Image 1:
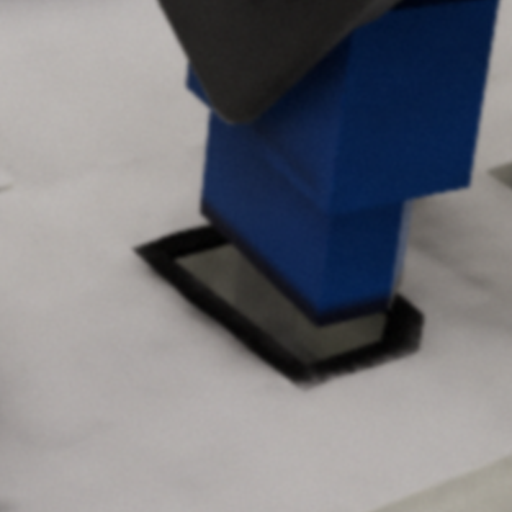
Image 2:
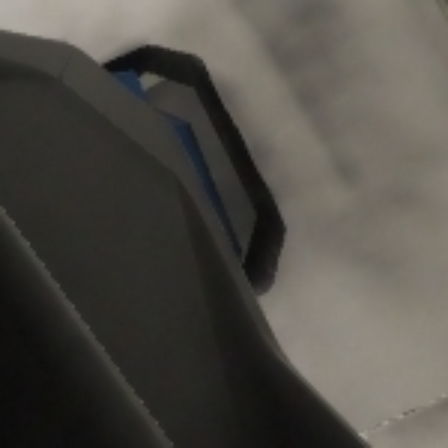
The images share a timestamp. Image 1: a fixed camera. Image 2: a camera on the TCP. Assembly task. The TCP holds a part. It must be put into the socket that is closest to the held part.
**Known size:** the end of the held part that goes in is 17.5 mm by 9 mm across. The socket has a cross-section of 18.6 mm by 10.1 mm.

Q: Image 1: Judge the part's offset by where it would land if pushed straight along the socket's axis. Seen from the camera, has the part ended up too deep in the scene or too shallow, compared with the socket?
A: Too shallow

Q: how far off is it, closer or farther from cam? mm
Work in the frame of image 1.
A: closer, 1.8 mm

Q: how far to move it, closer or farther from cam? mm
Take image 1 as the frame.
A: farther, 1.8 mm

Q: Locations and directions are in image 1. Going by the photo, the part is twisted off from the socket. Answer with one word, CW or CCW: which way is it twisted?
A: CW

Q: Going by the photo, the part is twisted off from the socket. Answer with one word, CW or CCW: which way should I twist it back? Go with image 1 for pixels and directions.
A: CCW

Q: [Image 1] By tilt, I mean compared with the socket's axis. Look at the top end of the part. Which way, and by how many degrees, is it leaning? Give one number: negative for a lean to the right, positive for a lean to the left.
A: -2°

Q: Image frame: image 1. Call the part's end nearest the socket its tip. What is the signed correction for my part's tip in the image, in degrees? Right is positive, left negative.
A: 2°

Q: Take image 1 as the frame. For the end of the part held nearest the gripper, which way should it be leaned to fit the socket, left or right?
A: left

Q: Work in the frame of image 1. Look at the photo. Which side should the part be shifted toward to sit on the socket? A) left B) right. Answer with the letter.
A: A
